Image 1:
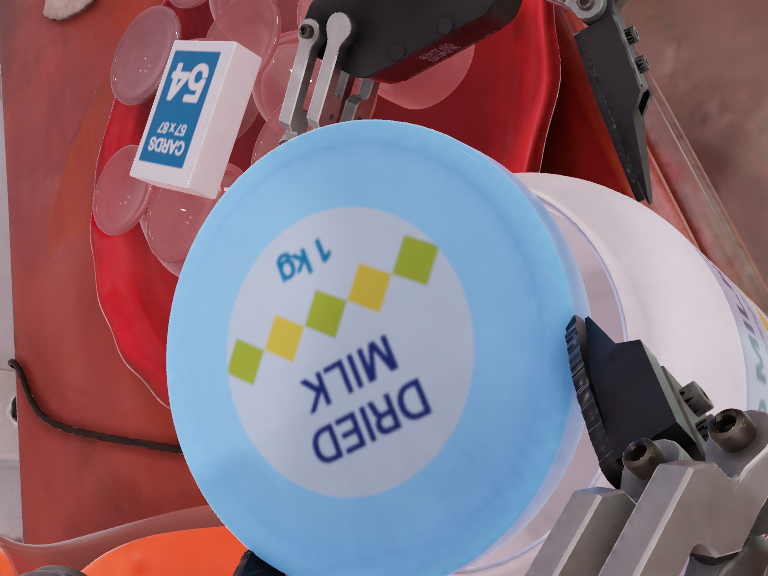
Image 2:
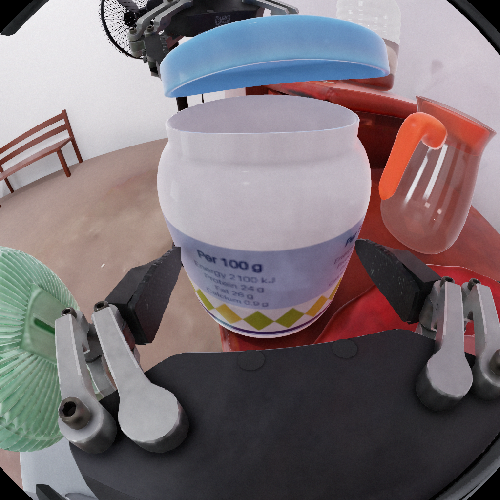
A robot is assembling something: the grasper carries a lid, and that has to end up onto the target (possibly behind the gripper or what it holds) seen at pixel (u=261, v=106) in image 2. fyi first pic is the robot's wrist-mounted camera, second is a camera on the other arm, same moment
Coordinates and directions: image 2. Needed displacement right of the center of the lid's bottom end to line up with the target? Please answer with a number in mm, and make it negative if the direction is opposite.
-9
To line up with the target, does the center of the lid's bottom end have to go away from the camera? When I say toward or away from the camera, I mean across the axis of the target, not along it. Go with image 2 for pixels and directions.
Yes
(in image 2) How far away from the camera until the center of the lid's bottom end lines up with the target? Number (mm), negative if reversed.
+3
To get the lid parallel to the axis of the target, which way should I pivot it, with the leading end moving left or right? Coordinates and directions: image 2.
Left
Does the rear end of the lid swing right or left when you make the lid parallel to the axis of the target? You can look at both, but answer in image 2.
Right
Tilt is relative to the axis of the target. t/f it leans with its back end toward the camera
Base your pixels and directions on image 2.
false
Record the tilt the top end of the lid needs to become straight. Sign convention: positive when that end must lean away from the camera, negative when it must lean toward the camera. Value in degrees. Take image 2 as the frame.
-9°
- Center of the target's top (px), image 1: [435, 366]
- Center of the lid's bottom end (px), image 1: [371, 350]
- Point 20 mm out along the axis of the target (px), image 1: [393, 355]
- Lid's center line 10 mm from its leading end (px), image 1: [351, 350]
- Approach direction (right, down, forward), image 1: [0.59, 0.22, 0.78]
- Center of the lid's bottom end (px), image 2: [276, 77]
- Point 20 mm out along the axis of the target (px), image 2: [260, 74]
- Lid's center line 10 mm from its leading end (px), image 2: [273, 60]
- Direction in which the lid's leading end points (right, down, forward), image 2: [0.16, 0.79, 0.59]
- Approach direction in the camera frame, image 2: [0.06, 0.68, 0.73]
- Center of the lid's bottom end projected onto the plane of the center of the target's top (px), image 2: [276, 107]
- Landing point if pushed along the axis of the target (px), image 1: [409, 361]
